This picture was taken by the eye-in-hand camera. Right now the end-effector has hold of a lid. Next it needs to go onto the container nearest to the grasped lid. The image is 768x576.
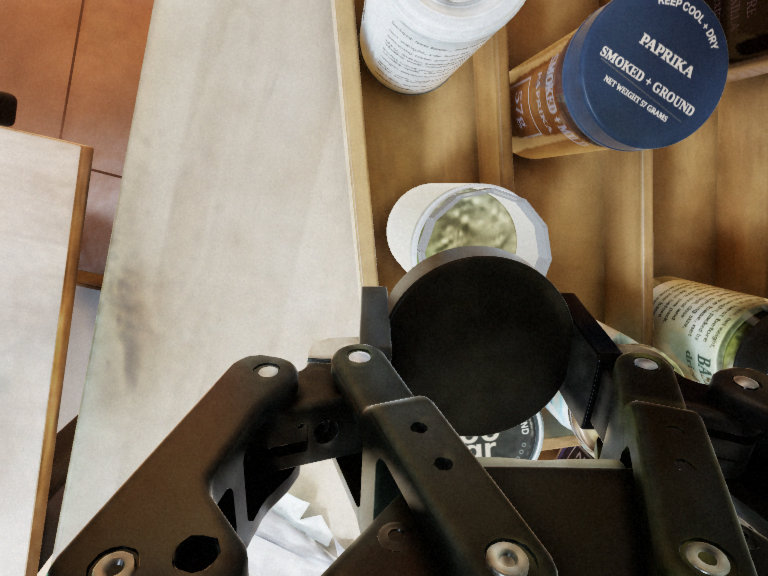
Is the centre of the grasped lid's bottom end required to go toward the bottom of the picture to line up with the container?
No

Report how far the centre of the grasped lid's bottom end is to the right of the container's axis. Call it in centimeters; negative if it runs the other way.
-1.4

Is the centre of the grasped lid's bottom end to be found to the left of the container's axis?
Yes

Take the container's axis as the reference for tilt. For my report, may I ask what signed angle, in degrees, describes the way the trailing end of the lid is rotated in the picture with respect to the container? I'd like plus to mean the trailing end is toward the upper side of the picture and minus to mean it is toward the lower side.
-6°

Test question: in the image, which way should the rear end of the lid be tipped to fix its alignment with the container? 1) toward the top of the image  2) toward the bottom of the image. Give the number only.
1

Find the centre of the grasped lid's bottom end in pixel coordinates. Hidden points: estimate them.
(469, 334)

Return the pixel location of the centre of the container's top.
(486, 255)

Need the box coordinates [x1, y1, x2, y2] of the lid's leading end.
[378, 245, 558, 415]

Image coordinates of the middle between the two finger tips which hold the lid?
(462, 315)

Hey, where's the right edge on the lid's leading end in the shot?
(558, 333)

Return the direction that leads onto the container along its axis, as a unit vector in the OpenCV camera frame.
[-0.09, -0.18, 0.98]

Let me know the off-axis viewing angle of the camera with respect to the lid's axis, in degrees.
24

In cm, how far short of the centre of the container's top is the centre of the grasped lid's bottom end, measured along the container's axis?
3.4 cm

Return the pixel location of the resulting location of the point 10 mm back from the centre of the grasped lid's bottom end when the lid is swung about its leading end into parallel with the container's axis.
(478, 343)

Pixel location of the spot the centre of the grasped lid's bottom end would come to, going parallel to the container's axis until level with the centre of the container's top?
(445, 308)

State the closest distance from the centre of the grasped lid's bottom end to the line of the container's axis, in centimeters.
2.2
